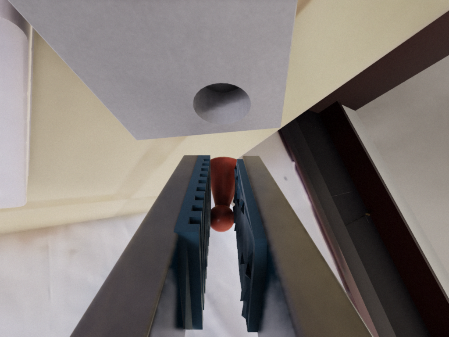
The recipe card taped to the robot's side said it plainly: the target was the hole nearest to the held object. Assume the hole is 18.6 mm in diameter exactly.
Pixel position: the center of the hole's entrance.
(221, 106)

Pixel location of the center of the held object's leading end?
(225, 167)

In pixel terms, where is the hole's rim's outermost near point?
(221, 82)

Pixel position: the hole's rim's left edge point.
(193, 106)

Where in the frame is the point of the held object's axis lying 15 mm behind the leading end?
(222, 201)

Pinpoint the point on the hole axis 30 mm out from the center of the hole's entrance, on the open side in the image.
(220, 193)

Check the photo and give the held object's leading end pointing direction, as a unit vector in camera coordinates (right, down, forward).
[0.07, -0.87, 0.49]

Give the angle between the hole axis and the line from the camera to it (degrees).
47

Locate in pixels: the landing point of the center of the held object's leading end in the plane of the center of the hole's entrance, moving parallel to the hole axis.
(225, 148)

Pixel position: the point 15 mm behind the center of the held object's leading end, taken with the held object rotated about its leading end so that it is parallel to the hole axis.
(225, 202)

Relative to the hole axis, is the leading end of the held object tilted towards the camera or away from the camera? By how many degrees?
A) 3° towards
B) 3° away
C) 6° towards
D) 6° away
B

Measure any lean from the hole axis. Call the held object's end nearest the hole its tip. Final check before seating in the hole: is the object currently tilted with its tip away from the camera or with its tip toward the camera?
It is tilted with its tip 3° away from the camera.

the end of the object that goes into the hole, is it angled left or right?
right

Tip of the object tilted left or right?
Right

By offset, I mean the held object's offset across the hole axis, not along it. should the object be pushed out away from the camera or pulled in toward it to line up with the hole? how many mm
pulled in toward the camera, 25 mm

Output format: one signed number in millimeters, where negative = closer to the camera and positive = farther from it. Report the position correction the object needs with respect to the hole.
-25

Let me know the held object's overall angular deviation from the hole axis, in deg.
5

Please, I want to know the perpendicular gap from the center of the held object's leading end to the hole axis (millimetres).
26
